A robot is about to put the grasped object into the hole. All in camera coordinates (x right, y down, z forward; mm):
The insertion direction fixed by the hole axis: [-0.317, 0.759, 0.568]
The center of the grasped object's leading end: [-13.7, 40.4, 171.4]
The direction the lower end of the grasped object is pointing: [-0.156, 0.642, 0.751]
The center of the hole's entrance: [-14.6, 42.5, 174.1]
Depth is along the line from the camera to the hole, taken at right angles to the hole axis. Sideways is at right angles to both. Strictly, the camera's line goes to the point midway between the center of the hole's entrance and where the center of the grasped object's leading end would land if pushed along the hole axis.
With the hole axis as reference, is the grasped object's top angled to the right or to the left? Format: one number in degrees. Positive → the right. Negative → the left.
-6
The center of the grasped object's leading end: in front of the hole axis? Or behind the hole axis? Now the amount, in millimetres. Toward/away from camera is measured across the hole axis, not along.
in front, 1 mm
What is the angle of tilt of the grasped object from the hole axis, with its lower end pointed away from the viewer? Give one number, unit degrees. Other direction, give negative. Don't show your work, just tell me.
15
